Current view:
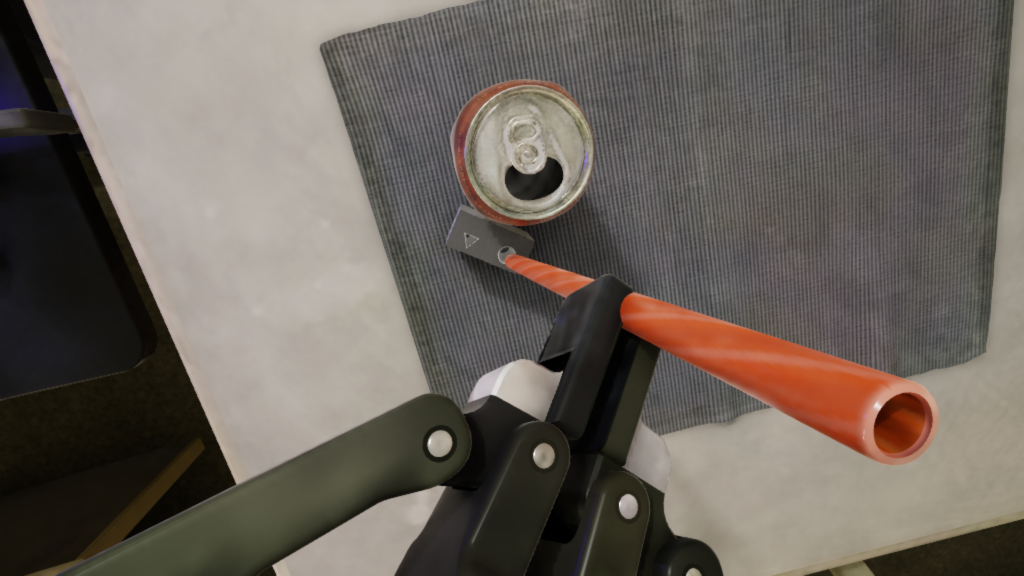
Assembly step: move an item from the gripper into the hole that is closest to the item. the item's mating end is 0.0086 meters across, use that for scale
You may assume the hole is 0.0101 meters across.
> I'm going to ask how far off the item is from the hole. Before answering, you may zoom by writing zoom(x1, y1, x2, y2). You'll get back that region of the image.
zoom(450, 200, 550, 300)
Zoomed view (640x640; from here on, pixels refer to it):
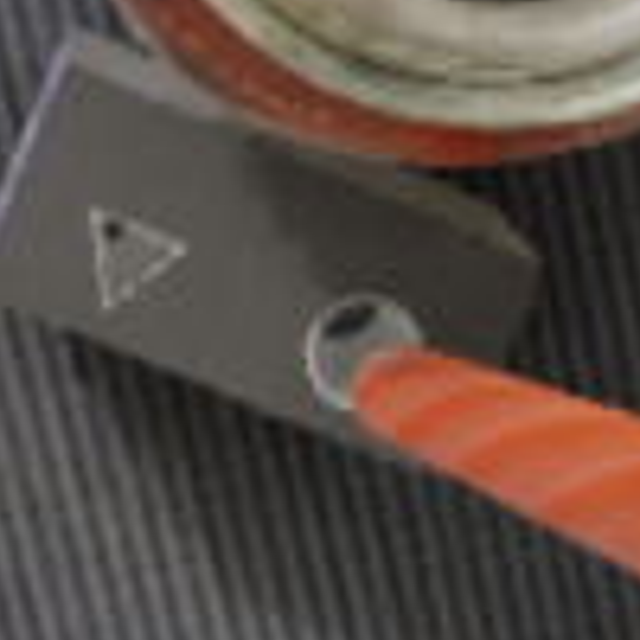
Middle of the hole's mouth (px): [364, 354]
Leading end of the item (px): [399, 392]
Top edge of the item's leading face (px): [398, 343]
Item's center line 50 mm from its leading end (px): [514, 440]
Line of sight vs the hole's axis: 12°
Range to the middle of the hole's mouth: 29.4 cm
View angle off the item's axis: 10°

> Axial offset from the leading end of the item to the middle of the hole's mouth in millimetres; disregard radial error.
Hard to tell when looking along the axis: roughly 13 to 44 mm. A side view would help.
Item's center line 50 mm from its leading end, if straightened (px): [464, 533]
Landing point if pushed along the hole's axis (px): [374, 338]

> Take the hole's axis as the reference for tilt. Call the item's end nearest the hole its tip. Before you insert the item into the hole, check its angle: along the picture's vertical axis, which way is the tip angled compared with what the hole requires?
Down

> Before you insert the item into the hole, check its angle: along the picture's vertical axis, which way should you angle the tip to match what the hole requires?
Up

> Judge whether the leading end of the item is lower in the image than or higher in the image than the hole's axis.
Higher

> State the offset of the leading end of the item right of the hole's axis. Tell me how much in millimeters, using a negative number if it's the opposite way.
1

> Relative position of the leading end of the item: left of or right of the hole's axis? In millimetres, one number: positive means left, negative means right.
-1

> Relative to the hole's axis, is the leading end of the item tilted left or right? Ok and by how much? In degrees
Left, 4°
